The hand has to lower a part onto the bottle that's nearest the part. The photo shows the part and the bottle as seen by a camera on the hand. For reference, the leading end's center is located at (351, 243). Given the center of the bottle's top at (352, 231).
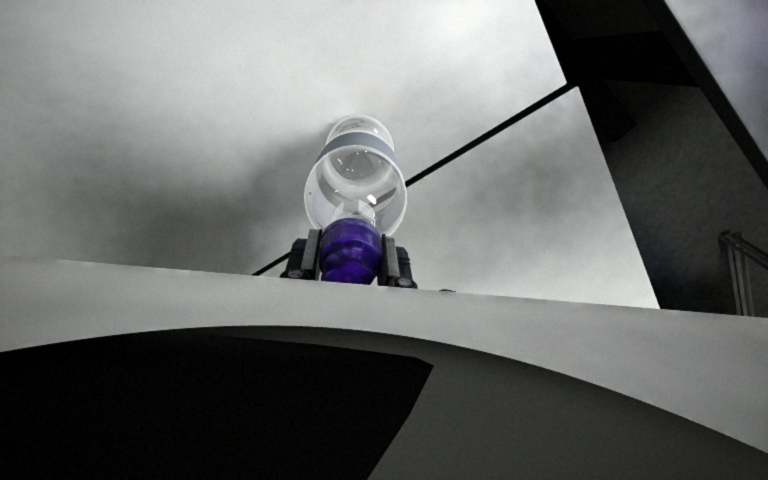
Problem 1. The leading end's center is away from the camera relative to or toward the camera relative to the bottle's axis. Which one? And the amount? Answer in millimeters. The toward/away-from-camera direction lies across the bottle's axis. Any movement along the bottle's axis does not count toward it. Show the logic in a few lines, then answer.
Leading end at (351, 243), bottle at (352, 231)
Gap along the axis ≈ 25.2 mm
Pushed straight on, it lands at (353, 224)
Its miss has a component of 7.1 px toward the camera
Scale that way ≈ 1.6 px/mm
Offset = 7.1 / 1.6 = 4.4 mm
So: Toward, 4.4 mm
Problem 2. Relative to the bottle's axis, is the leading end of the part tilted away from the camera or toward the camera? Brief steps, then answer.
If it were straight, the part would be seen about 26° from end-on
It's seen about 37° from end-on
Its tail end leans 37 - 26 = 11° away from the camera, so its leading end points toward the camera
So: Toward
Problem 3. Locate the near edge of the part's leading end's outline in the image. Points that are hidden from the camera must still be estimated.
(353, 217)
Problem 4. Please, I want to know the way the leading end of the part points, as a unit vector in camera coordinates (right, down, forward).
[-0.03, -0.60, 0.80]
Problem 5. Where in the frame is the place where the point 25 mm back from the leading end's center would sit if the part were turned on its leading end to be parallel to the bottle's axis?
(349, 267)
